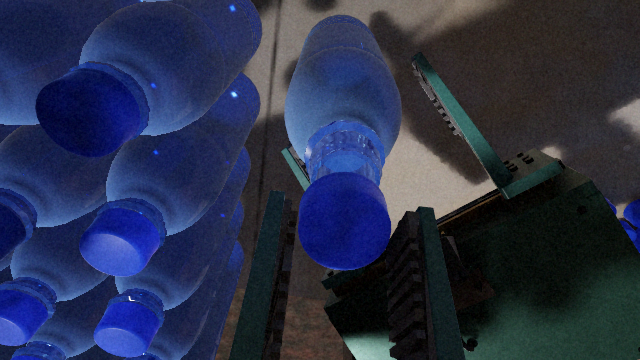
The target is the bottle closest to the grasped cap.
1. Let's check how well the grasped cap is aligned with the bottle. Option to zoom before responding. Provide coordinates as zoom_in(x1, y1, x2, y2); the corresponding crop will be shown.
zoom_in(260, 110, 410, 260)
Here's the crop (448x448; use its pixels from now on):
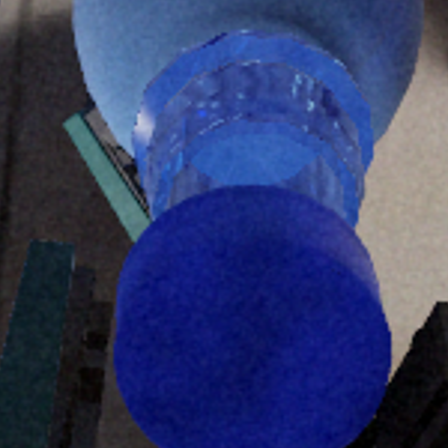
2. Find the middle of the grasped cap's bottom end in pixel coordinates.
[247, 304]
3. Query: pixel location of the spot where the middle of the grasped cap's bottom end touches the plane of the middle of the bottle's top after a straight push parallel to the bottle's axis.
[245, 248]
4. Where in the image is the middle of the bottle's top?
[255, 211]
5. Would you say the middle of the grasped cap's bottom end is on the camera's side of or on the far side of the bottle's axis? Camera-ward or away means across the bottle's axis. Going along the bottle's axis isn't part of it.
Far side
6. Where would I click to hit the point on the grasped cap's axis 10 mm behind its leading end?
[251, 352]
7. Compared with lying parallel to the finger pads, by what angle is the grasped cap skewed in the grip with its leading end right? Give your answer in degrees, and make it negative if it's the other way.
1
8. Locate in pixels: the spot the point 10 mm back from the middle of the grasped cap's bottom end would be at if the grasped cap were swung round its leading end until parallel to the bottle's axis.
[248, 362]
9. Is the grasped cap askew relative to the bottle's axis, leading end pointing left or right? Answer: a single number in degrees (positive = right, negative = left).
-2
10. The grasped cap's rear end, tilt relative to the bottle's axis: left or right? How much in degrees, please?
Right, 2°
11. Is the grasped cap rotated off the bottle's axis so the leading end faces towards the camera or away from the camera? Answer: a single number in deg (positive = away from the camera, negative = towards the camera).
7
